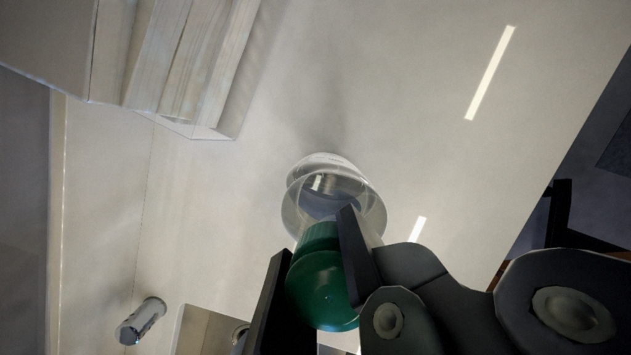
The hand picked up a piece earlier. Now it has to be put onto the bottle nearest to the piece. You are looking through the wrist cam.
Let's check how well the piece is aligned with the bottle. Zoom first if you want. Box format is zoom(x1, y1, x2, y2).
zoom(280, 190, 420, 330)
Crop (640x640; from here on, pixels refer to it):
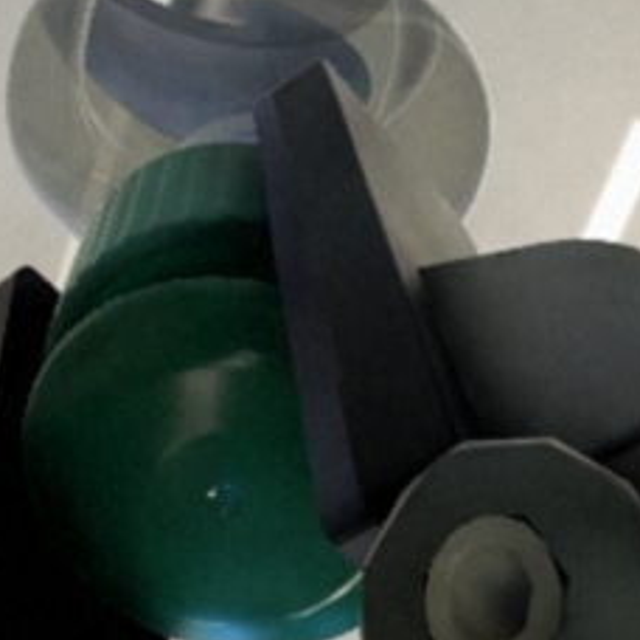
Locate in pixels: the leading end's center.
(238, 295)
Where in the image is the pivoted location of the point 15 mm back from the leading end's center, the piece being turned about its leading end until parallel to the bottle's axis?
(245, 417)
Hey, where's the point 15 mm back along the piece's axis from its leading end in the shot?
(230, 420)
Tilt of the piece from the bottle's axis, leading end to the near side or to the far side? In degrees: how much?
1 degree to the near side
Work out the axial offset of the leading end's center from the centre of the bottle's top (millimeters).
17
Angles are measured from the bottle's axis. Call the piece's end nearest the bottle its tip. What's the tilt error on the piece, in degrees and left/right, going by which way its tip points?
4° right
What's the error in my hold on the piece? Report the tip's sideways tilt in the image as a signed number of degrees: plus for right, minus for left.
4°
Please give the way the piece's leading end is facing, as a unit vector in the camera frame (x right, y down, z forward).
[0.12, -0.22, 0.97]
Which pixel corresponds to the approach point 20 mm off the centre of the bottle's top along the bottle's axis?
(269, 329)
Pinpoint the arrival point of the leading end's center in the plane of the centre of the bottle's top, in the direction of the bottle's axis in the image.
(232, 200)
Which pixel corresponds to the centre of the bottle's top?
(256, 214)
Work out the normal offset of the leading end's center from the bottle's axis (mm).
3
